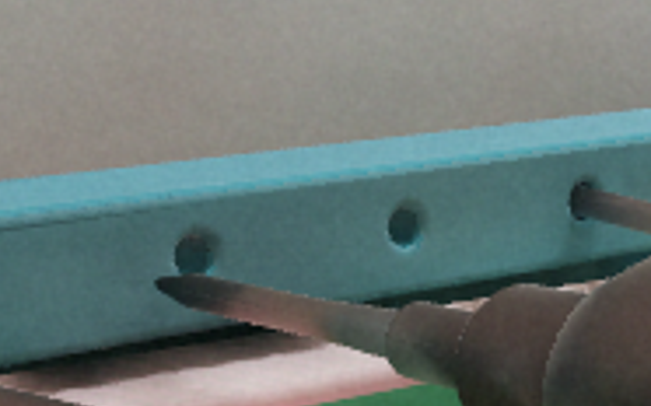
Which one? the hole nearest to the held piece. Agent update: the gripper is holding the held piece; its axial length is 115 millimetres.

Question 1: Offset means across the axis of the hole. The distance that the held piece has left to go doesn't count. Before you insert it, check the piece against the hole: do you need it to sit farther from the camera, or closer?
Farther
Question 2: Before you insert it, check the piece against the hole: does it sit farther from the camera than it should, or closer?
Closer
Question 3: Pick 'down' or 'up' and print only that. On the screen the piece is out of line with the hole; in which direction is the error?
down
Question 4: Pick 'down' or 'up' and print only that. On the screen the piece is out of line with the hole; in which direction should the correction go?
up
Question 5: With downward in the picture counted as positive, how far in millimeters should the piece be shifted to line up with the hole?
-1.8 mm
